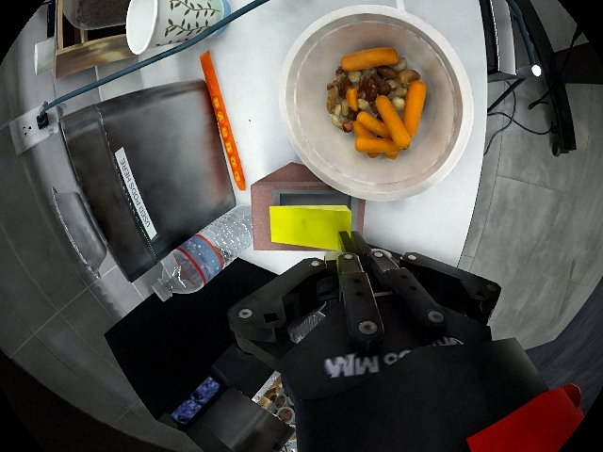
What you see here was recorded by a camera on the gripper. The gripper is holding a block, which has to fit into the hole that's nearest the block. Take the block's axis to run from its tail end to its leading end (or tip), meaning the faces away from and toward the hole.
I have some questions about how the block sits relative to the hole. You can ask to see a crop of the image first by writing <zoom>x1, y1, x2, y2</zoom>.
<zoom>220, 130, 380, 290</zoom>
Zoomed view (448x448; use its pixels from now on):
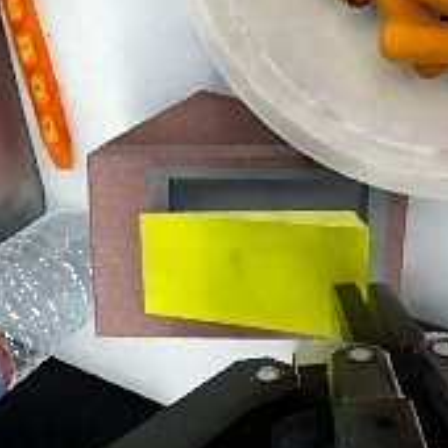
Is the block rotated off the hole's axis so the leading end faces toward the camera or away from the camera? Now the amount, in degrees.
away, 4°
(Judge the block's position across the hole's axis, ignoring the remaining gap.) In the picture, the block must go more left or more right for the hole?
More right
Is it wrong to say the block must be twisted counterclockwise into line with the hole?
Yes
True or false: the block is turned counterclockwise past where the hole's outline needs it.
True
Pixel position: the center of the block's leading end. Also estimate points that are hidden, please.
(247, 262)
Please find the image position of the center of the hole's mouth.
(269, 231)
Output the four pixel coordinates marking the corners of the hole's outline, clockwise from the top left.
(168, 177), (370, 181), (363, 283), (170, 281)
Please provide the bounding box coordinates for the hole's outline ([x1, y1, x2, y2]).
[168, 177, 370, 283]
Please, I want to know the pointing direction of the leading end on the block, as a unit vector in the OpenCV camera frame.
[0.00, -0.25, 0.97]
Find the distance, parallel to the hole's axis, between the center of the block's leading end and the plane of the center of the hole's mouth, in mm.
Can't tell exactly from this far: about 16 to 39 mm. A closer look would help.
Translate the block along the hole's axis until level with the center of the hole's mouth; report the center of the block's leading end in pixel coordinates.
(244, 233)
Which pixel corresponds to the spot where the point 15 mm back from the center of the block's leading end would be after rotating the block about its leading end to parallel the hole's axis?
(248, 279)
